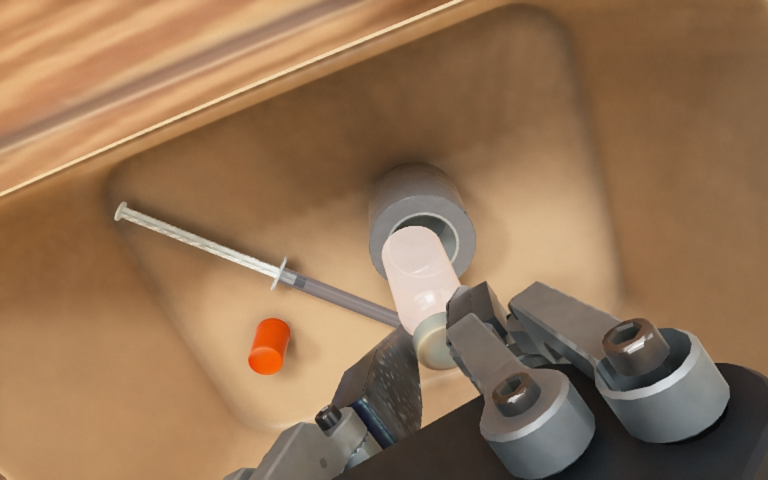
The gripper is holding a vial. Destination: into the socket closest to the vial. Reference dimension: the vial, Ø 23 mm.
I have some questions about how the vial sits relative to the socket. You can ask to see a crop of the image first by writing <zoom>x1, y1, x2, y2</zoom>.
<zoom>300, 180, 530, 410</zoom>
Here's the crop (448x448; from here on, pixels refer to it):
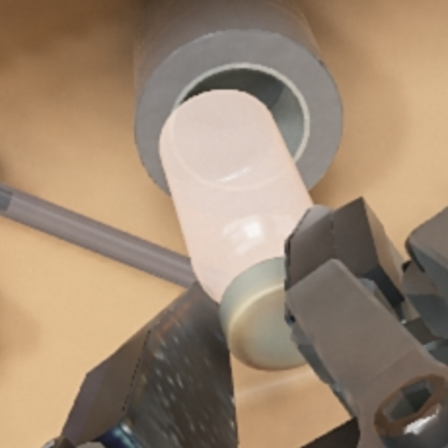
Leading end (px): (215, 135)
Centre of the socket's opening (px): (239, 128)
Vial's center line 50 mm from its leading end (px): (286, 322)
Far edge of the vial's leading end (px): (223, 179)
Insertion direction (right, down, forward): [-0.03, -0.43, 0.90]
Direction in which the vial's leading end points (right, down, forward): [-0.18, -0.57, 0.80]
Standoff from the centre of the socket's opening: 4.0 mm
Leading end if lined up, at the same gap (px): (241, 137)
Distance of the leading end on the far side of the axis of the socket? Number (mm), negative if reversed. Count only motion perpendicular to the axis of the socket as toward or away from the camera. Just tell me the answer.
-1.7
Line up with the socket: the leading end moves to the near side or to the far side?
Far side
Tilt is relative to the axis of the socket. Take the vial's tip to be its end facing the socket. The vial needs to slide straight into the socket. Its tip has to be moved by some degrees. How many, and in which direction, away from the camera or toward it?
11 degrees, away from the camera.
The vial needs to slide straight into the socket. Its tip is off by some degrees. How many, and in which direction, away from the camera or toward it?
11 degrees, toward the camera.
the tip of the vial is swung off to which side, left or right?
left
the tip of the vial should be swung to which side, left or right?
right
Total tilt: 13°
